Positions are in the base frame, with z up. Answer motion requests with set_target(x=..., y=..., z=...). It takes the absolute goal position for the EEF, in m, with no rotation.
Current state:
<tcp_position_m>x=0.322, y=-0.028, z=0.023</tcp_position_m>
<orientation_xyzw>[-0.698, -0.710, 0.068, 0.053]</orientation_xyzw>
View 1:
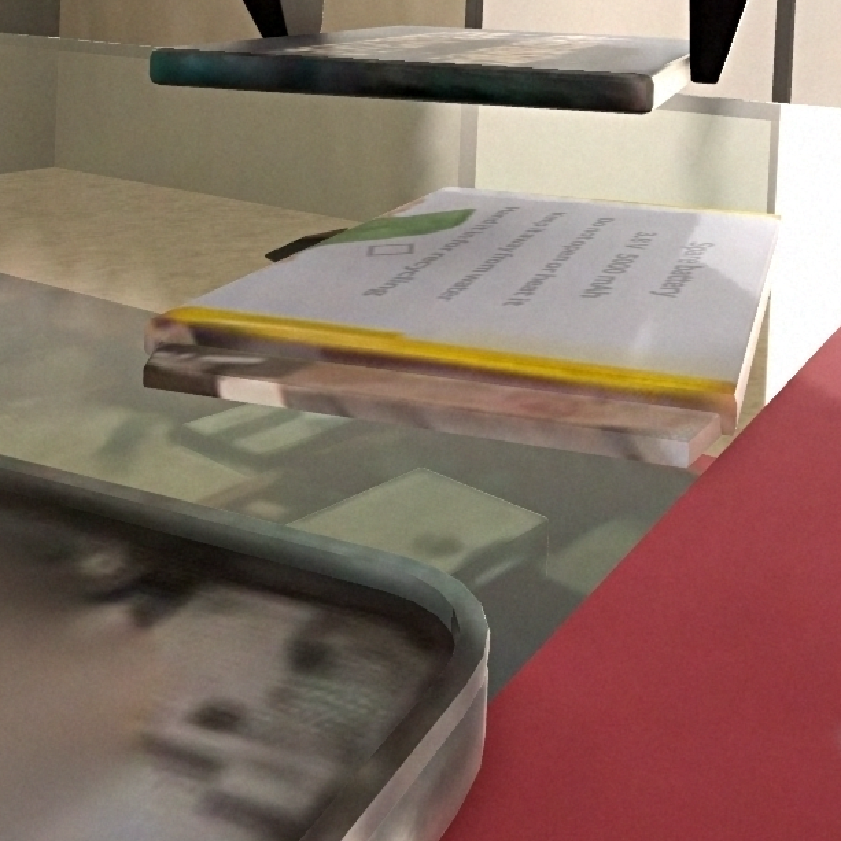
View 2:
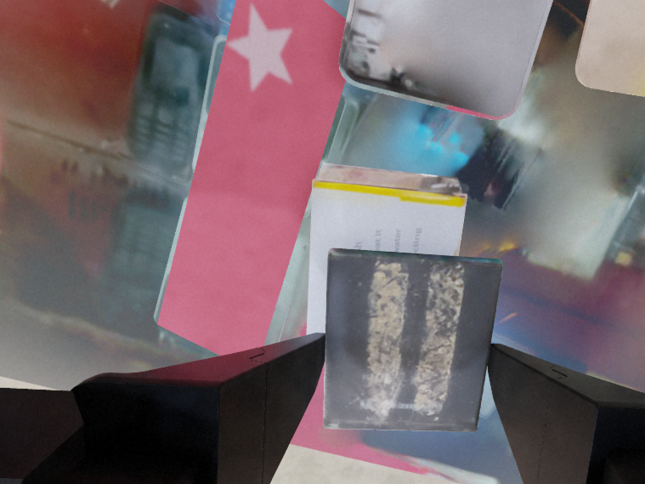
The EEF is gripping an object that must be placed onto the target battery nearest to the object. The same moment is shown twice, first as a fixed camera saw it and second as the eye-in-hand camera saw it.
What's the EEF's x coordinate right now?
0.322

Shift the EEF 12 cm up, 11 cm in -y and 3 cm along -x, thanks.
set_target(x=0.292, y=-0.138, z=0.143)

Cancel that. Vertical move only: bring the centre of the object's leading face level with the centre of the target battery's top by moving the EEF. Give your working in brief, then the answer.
Now at x=0.322, y=-0.028, z=0.023
Move by x=0.000, y=0.000, z=-0.023
x: 0.322 + 0.000 = 0.322
y: -0.028 + 0.000 = -0.028
z: 0.023 - 0.023 = 0.000
=> set_target(x=0.322, y=-0.028, z=0.000)
